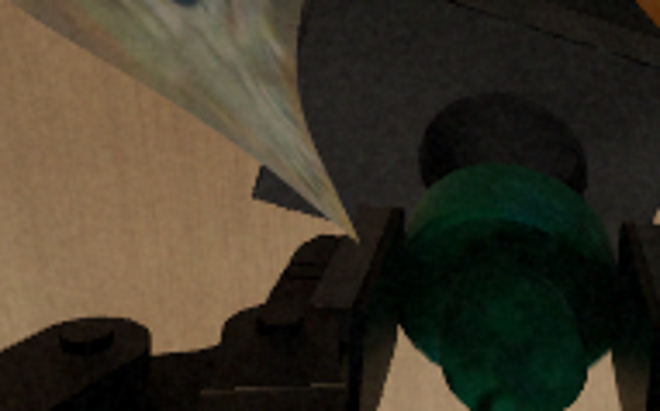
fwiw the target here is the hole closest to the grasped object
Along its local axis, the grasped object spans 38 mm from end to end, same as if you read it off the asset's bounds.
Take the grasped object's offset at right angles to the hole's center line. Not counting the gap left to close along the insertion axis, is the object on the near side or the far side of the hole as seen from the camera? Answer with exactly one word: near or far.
near

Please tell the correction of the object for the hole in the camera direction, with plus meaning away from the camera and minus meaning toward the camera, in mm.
+4.1 mm
